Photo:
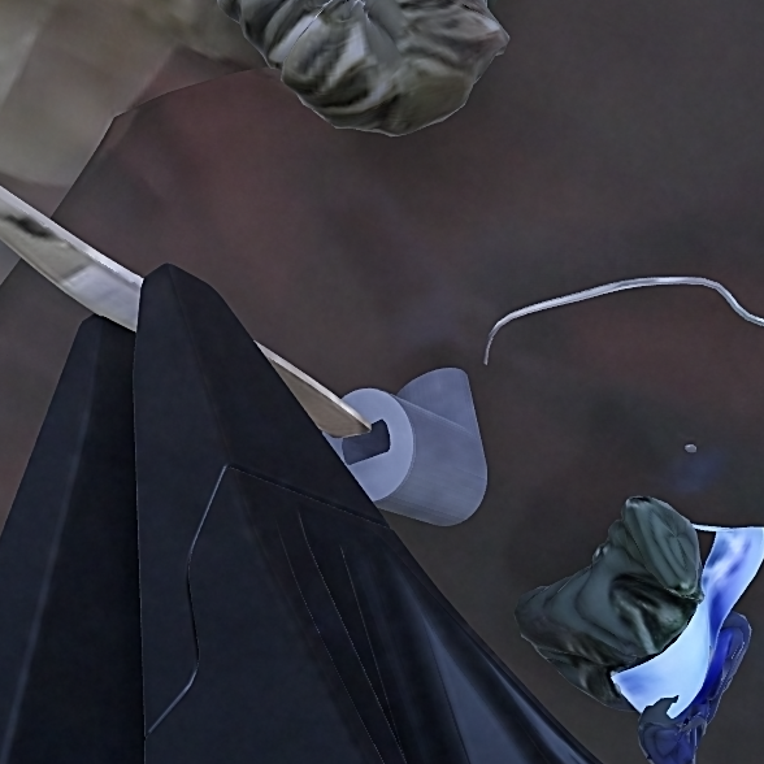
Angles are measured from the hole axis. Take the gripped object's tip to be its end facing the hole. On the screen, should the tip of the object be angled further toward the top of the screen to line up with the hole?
Yes
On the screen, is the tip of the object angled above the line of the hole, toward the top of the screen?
No
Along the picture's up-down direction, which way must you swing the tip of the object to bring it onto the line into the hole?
Upward
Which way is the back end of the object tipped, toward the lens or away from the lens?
Away from the lens
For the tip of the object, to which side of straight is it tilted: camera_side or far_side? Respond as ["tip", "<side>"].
["tip", "camera_side"]
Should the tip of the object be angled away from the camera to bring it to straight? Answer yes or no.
yes
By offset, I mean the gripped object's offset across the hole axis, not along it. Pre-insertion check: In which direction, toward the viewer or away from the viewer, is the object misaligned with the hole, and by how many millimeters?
Toward the viewer, 5.8 mm
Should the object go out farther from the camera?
Yes
